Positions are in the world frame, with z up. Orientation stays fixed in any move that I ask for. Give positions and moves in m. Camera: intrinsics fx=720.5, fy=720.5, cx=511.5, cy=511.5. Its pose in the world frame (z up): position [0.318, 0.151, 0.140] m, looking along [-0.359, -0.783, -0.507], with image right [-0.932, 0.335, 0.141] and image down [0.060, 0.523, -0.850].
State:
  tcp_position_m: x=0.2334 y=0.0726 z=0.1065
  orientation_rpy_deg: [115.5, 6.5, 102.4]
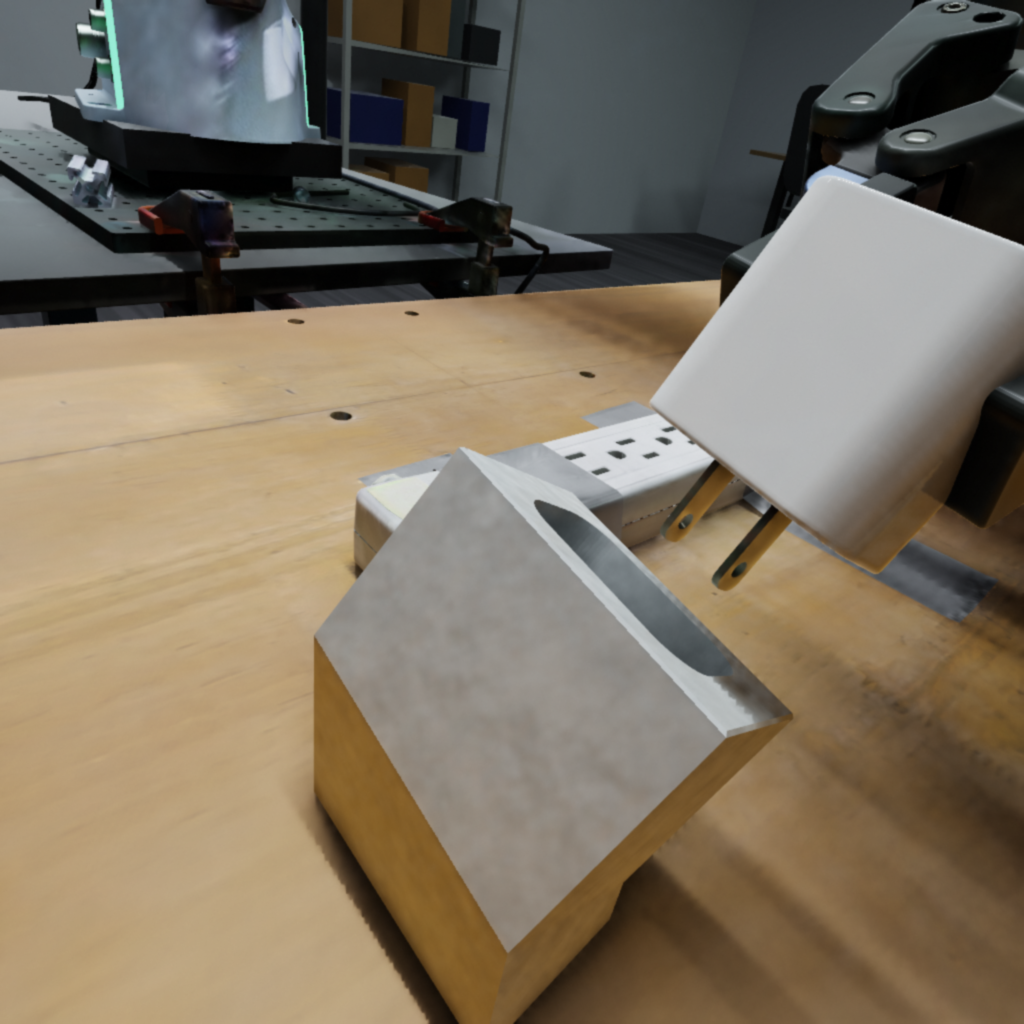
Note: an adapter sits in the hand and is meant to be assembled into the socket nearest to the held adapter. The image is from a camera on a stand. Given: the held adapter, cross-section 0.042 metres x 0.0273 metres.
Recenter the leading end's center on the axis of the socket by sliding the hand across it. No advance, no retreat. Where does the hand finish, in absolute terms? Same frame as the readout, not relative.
x=0.2342 y=0.0667 z=0.1070

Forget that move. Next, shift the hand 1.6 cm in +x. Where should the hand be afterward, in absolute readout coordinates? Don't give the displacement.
x=0.2494 y=0.0726 z=0.1065
